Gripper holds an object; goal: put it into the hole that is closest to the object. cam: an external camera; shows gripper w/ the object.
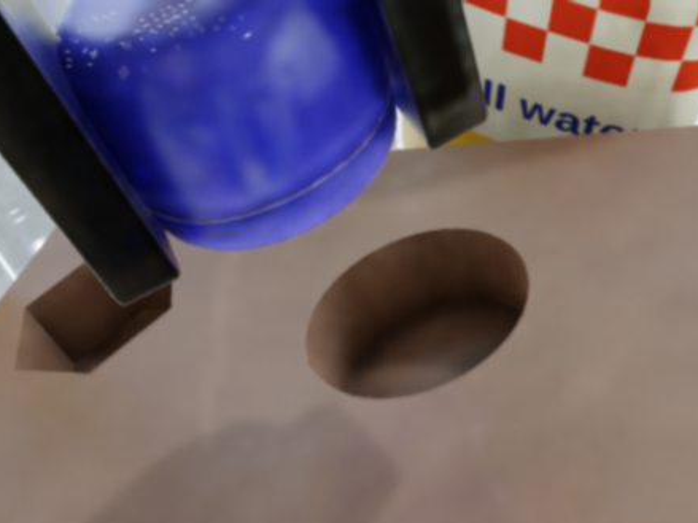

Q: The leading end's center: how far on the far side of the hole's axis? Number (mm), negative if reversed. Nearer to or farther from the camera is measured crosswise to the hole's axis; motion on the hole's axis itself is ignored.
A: -3.1
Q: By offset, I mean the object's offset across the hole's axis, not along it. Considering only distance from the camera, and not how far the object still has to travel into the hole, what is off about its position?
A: It is too close to the camera
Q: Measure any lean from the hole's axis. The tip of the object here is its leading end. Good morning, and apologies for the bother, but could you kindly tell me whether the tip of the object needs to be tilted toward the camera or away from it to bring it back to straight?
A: Toward
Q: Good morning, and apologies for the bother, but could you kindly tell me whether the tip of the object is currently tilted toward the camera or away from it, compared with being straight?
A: Away
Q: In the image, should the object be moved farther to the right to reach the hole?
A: Yes
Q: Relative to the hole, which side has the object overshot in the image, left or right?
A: Left
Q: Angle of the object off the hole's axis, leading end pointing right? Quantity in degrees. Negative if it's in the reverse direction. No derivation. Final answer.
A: -1
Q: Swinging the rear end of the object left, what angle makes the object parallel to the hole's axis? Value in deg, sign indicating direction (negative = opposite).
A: +1
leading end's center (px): (278, 166)
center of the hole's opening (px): (413, 308)
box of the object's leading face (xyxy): [161, 87, 400, 257]
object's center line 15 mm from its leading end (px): (218, 44)
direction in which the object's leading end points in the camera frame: [0.29, 0.58, 0.76]
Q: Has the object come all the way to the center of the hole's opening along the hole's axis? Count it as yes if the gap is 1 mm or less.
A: no
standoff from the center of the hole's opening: 29.1 mm
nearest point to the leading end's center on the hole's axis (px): (330, 125)
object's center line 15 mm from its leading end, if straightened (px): (214, 43)
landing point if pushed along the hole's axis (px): (371, 345)
